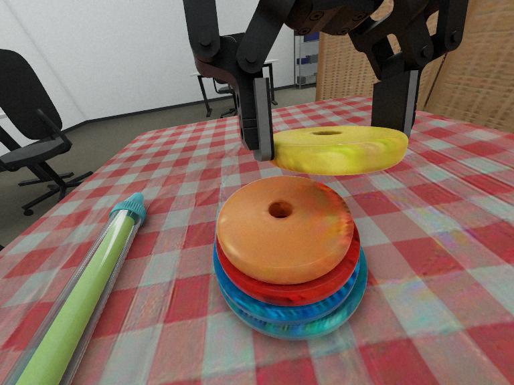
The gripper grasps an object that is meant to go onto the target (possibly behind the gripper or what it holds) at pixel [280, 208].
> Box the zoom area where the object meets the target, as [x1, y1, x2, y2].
[120, 10, 440, 330]
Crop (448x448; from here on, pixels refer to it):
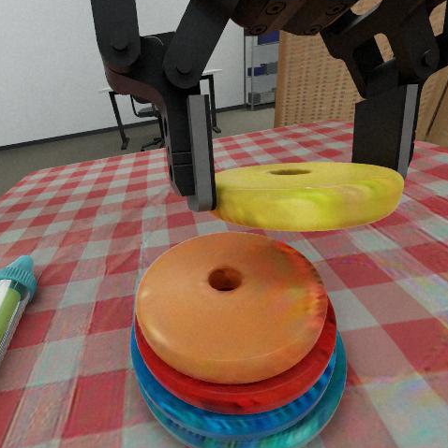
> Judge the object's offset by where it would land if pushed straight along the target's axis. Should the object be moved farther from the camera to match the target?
No
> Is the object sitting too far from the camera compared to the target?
Yes
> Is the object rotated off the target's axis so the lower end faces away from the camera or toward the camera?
Toward
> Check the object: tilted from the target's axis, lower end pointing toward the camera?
Yes
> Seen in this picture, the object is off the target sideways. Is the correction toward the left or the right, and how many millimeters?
Toward the left, 27 mm
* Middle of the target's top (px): (225, 278)
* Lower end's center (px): (288, 204)
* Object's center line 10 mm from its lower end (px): (290, 182)
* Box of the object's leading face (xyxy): [205, 188, 391, 234]
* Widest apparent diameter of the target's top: 188 px
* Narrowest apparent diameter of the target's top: 130 px
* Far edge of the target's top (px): (232, 230)
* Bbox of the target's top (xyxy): [137, 230, 324, 360]
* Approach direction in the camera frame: [0.13, 0.79, 0.60]
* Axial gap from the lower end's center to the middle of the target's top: 26 mm
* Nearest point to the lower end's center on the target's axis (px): (221, 232)
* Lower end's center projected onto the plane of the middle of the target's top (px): (283, 249)
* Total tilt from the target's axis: 12.8°
